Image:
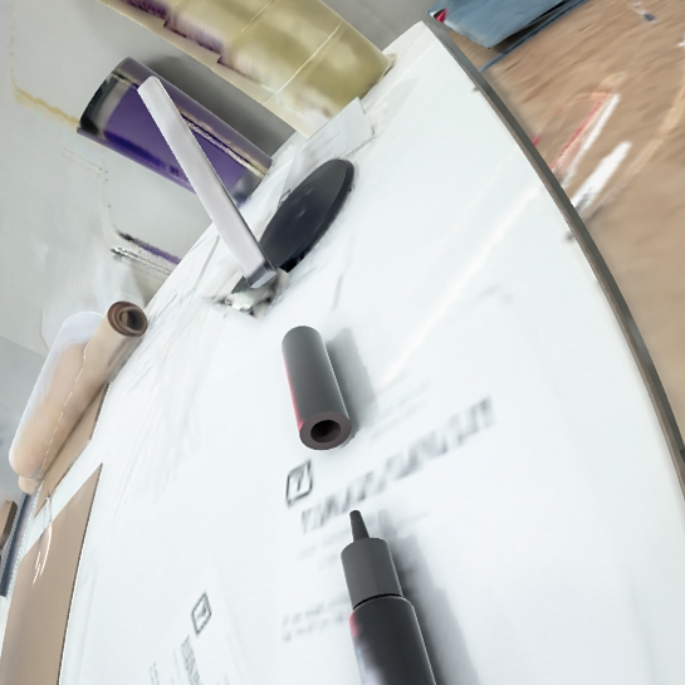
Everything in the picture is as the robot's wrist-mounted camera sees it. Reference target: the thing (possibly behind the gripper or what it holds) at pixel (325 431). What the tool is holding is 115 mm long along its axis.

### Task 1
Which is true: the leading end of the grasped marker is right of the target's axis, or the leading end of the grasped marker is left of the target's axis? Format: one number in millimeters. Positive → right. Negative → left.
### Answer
1.7
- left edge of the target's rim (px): (310, 435)
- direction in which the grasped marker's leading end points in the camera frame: [-0.17, -0.67, 0.72]
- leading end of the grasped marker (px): (354, 512)
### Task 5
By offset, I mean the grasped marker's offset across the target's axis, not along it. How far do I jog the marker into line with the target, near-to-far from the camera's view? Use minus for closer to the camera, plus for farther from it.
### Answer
-2.0 mm
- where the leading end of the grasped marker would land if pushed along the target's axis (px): (332, 434)
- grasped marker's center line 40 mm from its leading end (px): (391, 658)
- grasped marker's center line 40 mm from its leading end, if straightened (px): (397, 660)
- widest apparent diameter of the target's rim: 31 px
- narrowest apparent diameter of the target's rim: 22 px
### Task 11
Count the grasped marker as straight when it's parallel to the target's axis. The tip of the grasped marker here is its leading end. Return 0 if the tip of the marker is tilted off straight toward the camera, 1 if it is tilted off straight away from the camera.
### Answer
1
